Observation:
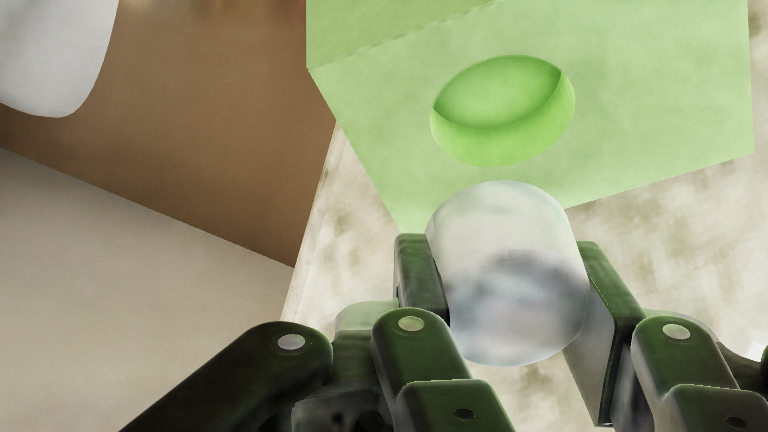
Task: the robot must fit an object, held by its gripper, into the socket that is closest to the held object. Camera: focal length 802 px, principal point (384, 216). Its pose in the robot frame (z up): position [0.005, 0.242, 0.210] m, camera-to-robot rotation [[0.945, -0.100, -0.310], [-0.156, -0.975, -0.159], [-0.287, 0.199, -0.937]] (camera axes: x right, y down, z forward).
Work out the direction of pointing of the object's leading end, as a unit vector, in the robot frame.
[-0.21, 0.45, -0.87]
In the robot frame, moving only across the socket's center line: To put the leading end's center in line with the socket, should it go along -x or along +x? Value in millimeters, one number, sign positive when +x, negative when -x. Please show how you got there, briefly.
Move right ≈ 7.5 mm, along [0.98, 0.09, -0.18]
Move to the far side ≈ -8.7 mm, along [-0.04, -0.78, -0.63]
x: 7.5 × 0.98 + -8.7 × -0.04 = 7.7 mm
Answer: 7.7
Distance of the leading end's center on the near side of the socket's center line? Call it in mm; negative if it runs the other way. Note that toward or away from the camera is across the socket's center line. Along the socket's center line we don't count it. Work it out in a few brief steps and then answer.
Leading end at (496, 241), socket at (502, 114)
Gap along the axis ≈ 28.1 mm
Pushed straight in, it lands at (476, 149)
Its miss has a component of 28.1 px to the far side
Scale that way ≈ 3.22 px/mm
Offset = 28.1 / 3.22 = 8.7 mm
Answer: -8.7
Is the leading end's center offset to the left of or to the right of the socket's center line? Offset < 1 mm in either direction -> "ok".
Left
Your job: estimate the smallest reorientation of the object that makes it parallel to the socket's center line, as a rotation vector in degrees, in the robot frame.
[11, 1, -2]
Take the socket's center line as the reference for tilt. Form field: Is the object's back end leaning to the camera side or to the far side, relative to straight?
The back end leans 12° to the camera side.
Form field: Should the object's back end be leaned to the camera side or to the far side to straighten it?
The back end should be leaned 12° to the far side.
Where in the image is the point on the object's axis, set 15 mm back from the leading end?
(506, 289)
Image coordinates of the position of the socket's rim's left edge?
(431, 132)
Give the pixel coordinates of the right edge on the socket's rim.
(575, 96)
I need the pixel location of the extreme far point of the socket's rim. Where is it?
(513, 164)
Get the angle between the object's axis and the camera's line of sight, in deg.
39
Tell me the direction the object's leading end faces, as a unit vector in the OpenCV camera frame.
[-0.02, -0.59, 0.81]
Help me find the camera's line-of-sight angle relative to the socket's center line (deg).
42
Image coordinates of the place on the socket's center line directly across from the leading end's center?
(525, 206)
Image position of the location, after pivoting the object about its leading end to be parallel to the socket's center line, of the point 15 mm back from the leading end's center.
(508, 299)
